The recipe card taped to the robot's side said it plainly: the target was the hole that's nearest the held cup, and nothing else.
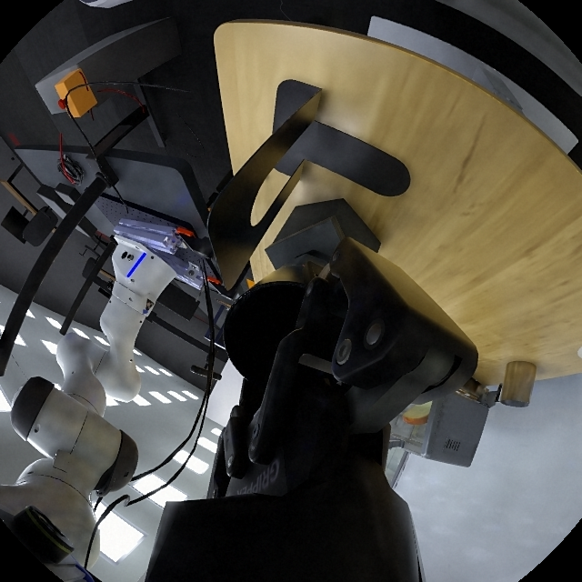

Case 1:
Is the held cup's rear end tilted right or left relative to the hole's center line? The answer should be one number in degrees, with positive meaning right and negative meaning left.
+10
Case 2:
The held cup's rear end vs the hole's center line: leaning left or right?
right
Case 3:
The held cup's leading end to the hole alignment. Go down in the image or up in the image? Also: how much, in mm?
1.2 mm down
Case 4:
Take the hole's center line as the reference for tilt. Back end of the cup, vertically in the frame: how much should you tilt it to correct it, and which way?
9°, down
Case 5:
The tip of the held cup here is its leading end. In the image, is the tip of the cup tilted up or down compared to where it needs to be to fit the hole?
down
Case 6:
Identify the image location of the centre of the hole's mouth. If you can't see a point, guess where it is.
[315, 275]
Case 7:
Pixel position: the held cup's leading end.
[307, 280]
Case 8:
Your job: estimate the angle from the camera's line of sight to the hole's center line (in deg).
28
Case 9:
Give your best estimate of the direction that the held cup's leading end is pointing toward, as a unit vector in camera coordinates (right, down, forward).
[0.15, -0.33, 0.93]
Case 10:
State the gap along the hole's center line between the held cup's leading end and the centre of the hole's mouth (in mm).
16.2
